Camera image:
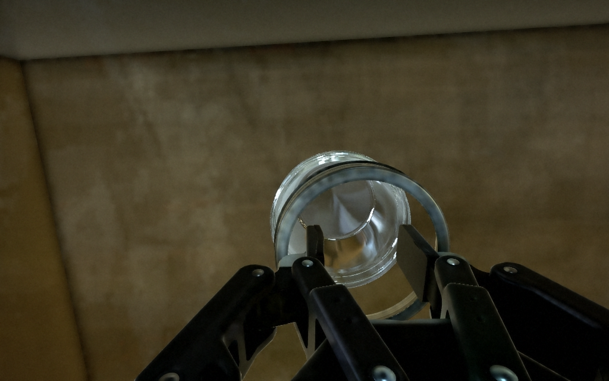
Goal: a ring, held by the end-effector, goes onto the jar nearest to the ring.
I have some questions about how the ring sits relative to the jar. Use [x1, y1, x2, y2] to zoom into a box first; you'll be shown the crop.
[210, 71, 520, 381]
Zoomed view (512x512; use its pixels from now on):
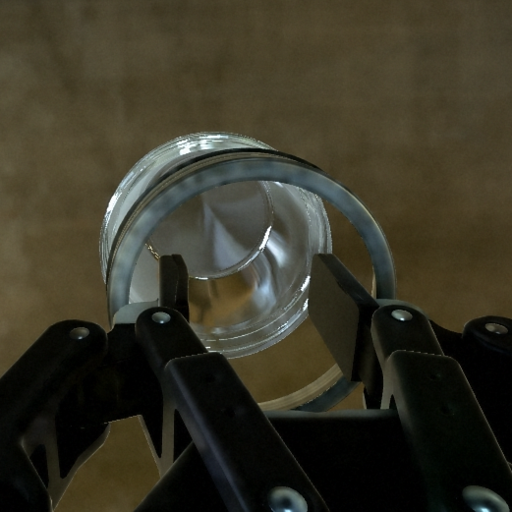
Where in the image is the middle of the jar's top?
[216, 255]
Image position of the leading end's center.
[242, 284]
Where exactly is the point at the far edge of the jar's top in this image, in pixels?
[249, 356]
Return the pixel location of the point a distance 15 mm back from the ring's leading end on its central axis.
[252, 301]
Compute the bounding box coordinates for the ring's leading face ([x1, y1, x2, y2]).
[106, 148, 377, 407]
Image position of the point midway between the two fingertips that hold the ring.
[243, 279]
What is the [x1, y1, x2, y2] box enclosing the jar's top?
[103, 141, 331, 359]
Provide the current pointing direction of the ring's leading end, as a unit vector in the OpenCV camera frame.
[-0.02, -0.18, 0.98]
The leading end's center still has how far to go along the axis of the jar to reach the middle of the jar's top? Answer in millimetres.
20.3 mm
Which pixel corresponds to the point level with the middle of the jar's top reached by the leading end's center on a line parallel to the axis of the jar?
[235, 263]
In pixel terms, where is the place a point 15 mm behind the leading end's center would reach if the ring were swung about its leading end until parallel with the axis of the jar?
[249, 302]
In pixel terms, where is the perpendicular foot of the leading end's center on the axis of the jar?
[222, 274]
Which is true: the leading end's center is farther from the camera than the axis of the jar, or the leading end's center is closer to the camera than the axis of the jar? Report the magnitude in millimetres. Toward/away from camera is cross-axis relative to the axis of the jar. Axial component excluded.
farther, 5.0 mm
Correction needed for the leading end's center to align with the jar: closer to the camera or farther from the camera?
closer
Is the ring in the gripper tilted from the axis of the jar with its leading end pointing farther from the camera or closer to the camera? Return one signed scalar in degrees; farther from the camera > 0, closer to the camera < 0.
0
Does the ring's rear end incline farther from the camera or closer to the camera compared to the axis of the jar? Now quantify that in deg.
0°
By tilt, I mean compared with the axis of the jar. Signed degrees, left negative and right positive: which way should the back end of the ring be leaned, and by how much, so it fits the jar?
-3°
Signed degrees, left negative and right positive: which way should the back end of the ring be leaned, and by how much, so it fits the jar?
-3°
